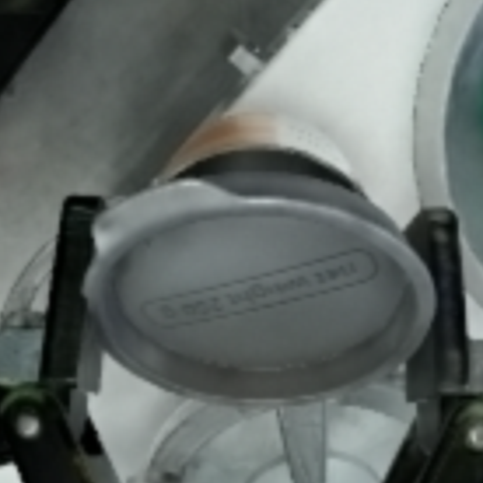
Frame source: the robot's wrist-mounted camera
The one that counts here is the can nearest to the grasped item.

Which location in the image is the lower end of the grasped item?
[258, 287]
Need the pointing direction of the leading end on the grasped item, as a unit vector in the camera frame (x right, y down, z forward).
[0.03, -0.59, 0.80]
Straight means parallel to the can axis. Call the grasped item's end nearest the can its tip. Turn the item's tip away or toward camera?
away
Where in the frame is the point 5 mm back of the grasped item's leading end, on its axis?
[258, 308]
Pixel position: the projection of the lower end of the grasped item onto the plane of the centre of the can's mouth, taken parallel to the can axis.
[259, 242]
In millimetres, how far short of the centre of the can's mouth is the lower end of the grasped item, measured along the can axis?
26.4 mm
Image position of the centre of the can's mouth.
[256, 275]
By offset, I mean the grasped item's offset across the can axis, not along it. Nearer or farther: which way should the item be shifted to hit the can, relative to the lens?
Farther
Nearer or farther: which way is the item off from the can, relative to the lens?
Nearer
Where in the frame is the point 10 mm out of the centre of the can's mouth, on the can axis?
[256, 292]
